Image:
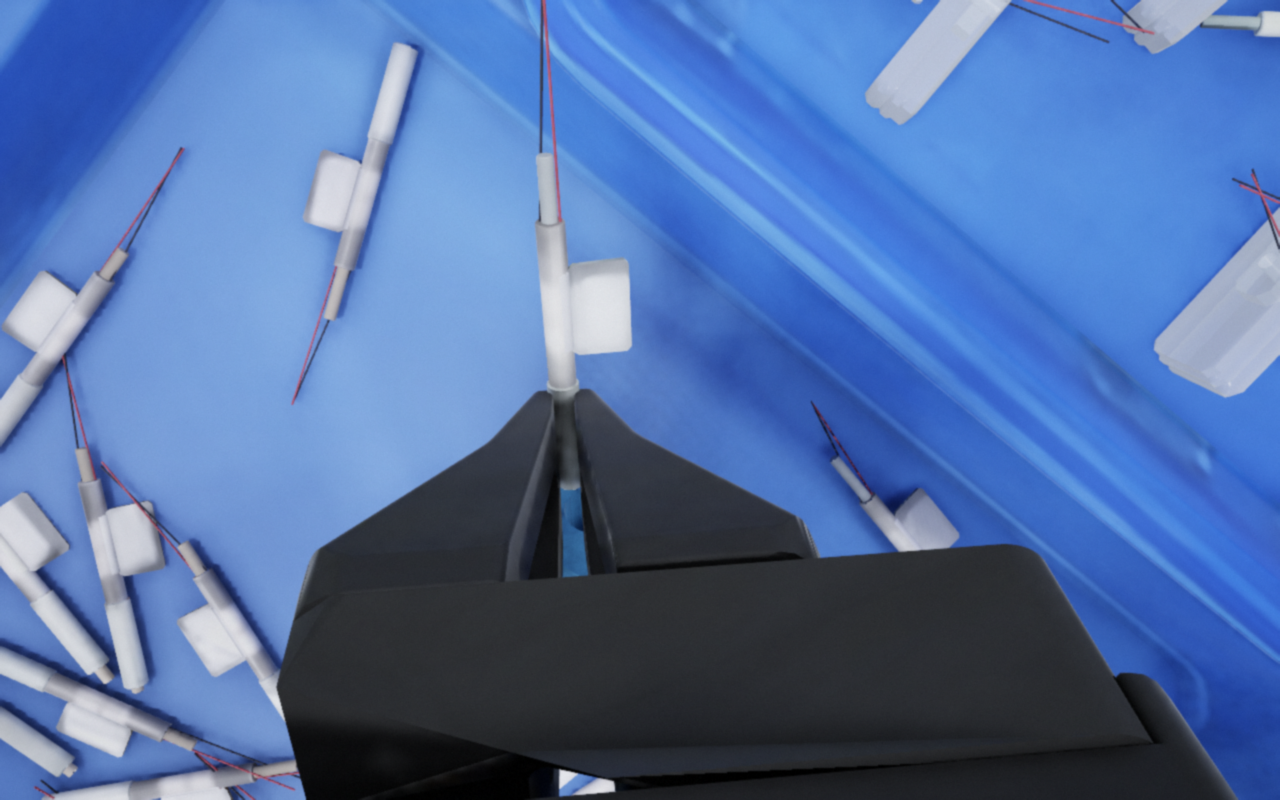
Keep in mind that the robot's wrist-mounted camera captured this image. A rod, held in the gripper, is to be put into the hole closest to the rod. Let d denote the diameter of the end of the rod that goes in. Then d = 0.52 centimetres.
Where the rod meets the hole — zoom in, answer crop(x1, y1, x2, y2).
crop(410, 250, 740, 580)
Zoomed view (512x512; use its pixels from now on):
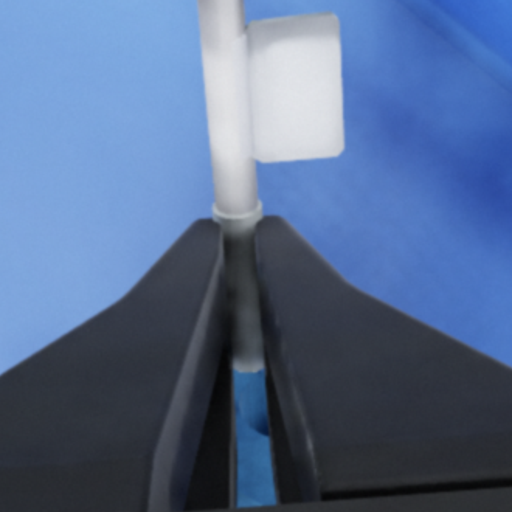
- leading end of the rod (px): [249, 360]
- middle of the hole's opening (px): [286, 401]
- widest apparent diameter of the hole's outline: 93 px
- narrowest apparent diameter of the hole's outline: 72 px
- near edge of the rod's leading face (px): [250, 374]
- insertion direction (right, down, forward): [0.00, 0.71, 0.70]
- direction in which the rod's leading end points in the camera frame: [0.03, 0.85, 0.53]
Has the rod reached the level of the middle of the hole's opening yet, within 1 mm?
no
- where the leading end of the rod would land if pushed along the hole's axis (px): [254, 426]
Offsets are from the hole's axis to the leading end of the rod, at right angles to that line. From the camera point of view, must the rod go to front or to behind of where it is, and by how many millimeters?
To behind, 3.4 mm
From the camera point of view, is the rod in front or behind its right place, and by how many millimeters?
In front, 3.4 mm
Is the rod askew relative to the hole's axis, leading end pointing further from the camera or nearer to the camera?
nearer
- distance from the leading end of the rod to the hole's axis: 5.2 mm
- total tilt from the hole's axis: 13°
